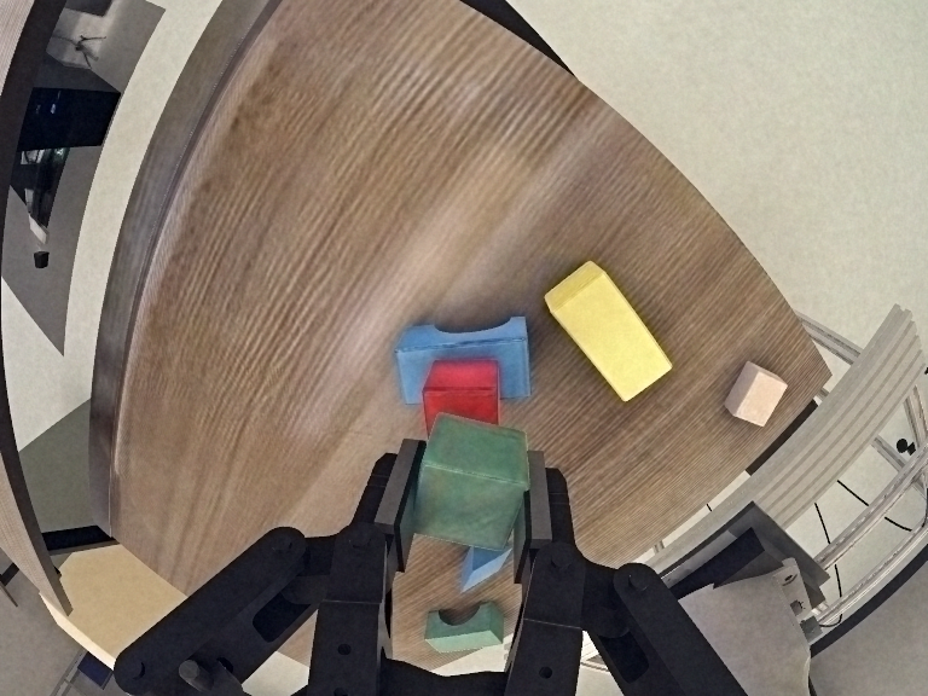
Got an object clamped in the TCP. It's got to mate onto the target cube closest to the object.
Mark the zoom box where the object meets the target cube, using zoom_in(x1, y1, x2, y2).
zoom_in(320, 340, 520, 540)
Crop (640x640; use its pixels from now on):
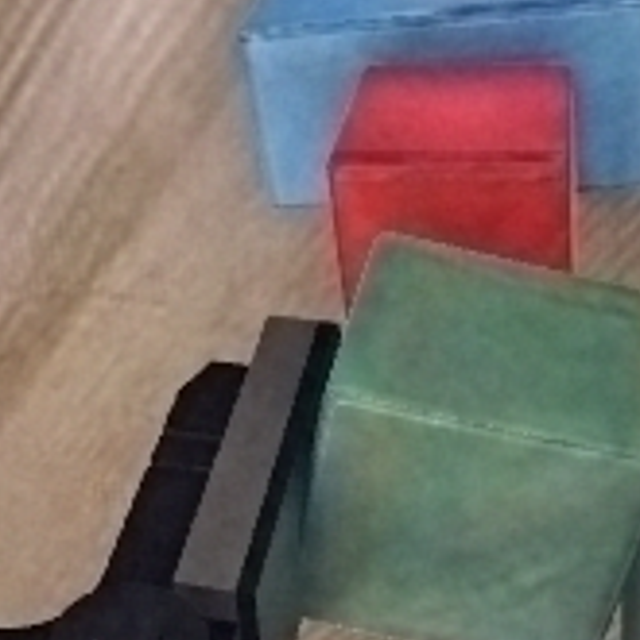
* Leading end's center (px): [491, 370]
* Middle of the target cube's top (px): [453, 265]
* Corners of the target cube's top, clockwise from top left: [324, 164], [573, 164], [573, 358], [344, 355]
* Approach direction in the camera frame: [0.08, -0.38, 0.92]
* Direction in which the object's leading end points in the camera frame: [0.09, -0.35, 0.93]
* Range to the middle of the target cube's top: 16.3 cm
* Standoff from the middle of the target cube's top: 23.2 mm
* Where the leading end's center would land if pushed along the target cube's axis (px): [503, 256]
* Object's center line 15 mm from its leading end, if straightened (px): [482, 461]
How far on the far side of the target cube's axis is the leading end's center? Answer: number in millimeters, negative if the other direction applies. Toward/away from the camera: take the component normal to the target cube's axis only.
-2.2
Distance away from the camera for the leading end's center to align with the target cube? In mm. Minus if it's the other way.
2.2
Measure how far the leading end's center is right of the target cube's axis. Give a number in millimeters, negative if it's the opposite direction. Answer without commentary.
5.9
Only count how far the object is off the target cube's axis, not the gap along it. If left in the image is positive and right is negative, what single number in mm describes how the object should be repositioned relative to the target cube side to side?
+5.9 mm
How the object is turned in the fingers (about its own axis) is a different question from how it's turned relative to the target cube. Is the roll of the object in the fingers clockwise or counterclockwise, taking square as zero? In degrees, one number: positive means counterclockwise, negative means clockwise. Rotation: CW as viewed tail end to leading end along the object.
-9
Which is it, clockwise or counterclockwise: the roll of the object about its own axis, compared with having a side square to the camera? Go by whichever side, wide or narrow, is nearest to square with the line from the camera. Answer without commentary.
Clockwise
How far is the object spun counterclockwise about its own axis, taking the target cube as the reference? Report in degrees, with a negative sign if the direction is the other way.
-15
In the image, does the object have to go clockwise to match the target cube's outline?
No.
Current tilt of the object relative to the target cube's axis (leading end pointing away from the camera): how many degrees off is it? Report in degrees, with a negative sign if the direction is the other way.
1
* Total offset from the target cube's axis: 6.3 mm
